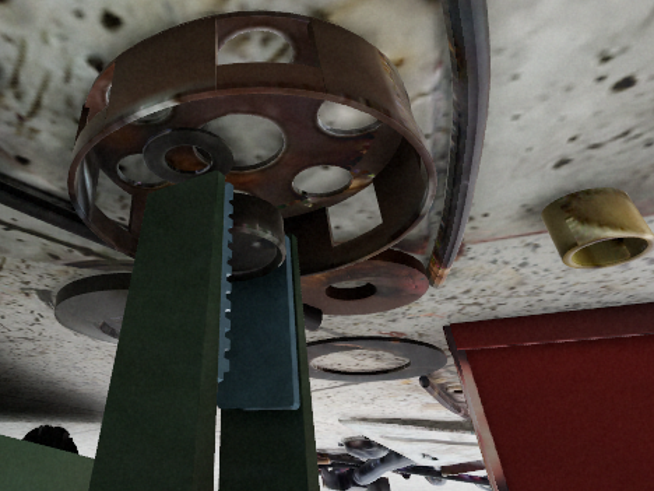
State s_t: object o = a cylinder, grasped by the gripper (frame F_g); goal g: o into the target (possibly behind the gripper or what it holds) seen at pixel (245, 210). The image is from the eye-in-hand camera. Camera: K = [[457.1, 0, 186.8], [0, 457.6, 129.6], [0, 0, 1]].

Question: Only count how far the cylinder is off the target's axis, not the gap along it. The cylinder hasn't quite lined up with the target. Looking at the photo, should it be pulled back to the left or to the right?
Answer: It should be pulled back to the right.
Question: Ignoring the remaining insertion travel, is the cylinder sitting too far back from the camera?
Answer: Yes.
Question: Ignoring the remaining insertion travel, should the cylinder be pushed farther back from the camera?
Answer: No.
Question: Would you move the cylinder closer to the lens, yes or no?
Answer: Yes
